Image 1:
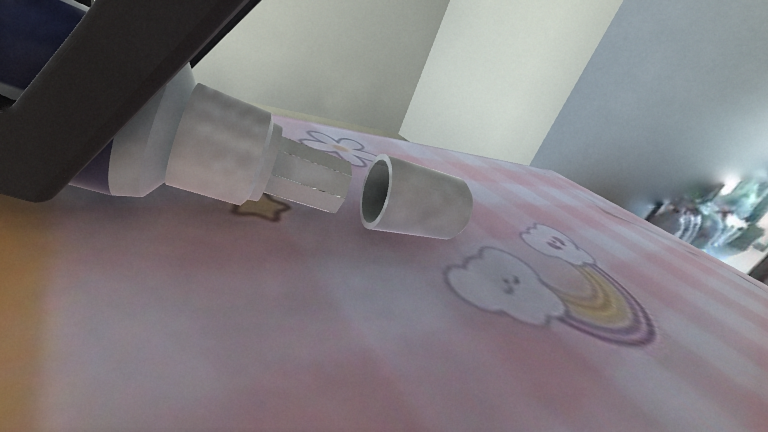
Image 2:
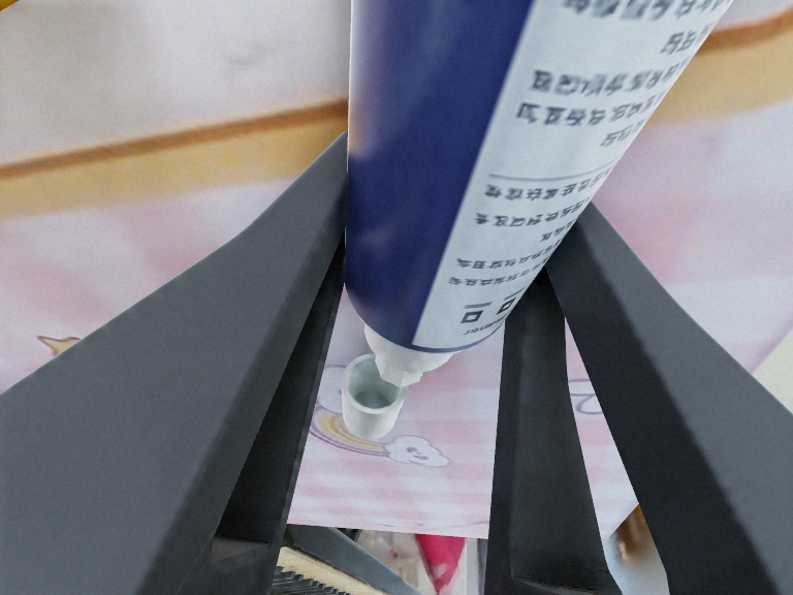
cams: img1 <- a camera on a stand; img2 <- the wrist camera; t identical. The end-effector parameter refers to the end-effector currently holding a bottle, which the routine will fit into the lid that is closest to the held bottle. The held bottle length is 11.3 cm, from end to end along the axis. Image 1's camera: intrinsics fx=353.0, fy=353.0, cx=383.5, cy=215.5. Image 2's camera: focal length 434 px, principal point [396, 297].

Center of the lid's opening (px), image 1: [374, 191]
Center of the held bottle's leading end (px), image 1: [339, 187]
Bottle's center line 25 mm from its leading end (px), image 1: [235, 151]
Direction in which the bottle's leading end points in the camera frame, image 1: [0.85, 0.28, 0.44]
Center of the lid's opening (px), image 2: [375, 382]
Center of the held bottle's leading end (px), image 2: [400, 362]
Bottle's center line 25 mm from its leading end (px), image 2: [415, 319]
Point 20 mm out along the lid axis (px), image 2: [381, 344]
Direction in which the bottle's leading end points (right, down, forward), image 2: [-0.12, 0.51, 0.85]
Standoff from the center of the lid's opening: 6.5 mm
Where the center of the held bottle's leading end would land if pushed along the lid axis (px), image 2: [397, 373]
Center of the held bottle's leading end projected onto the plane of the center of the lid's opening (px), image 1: [363, 193]

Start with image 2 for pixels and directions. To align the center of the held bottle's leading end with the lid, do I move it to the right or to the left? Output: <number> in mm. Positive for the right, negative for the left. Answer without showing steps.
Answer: -5.7

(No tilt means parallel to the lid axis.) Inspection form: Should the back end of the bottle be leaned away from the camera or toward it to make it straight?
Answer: The back end should be leaned 7° away from the camera.

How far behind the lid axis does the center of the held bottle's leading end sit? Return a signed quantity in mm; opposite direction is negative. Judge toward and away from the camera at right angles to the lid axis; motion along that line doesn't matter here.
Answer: 4.1

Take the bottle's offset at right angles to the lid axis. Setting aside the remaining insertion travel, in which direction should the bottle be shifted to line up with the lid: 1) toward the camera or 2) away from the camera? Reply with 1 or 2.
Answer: 1

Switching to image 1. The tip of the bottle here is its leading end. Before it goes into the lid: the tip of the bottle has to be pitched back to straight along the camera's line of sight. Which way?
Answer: Toward the lens
